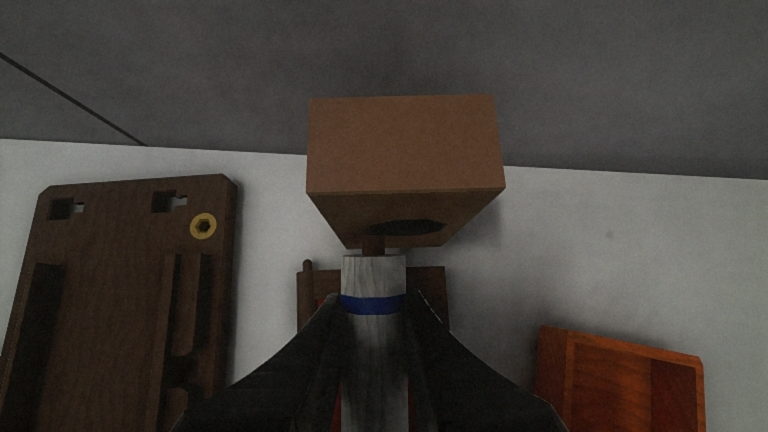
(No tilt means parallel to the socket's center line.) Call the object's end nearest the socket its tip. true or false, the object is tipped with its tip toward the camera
true
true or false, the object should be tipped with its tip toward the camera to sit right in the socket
false
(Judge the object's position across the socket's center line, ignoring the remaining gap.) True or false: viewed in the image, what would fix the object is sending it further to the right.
True
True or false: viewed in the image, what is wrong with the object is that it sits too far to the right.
False
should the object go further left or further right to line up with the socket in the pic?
further right
